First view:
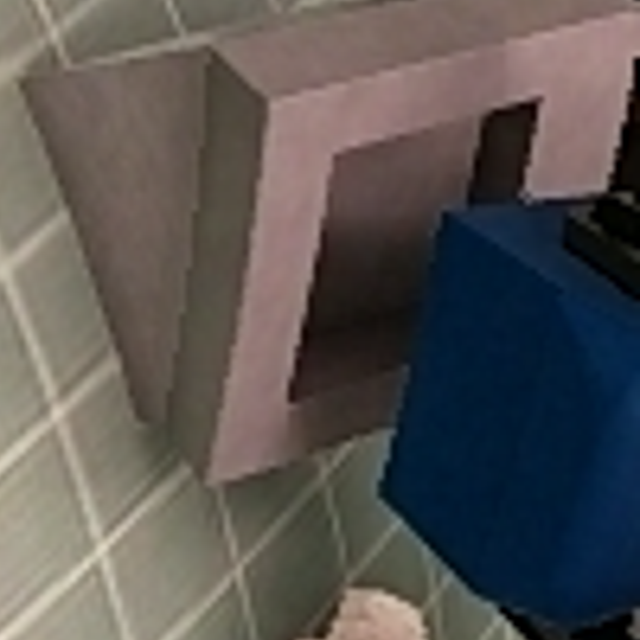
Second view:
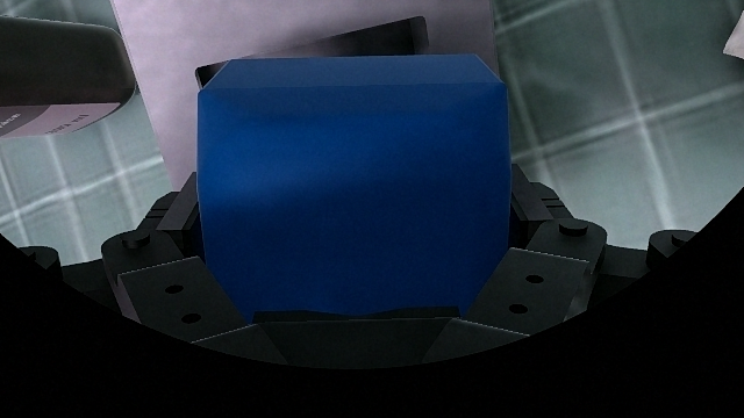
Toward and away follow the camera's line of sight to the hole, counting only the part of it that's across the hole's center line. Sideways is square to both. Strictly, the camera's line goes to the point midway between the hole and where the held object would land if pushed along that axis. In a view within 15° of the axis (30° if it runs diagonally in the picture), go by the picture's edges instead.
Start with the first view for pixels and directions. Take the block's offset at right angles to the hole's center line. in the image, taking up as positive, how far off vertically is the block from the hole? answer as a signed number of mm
+1.7 mm
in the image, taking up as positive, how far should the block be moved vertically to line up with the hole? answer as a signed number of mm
-1.7 mm
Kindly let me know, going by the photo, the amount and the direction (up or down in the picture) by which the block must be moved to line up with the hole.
Down, 1.7 mm
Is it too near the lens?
No
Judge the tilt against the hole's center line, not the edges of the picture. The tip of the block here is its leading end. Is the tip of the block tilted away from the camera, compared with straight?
Yes
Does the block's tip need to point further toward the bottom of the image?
No
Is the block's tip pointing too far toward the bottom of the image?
Yes
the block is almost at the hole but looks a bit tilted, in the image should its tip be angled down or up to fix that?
its tip should be angled up.
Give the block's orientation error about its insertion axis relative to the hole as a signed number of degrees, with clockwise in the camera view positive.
9.6°
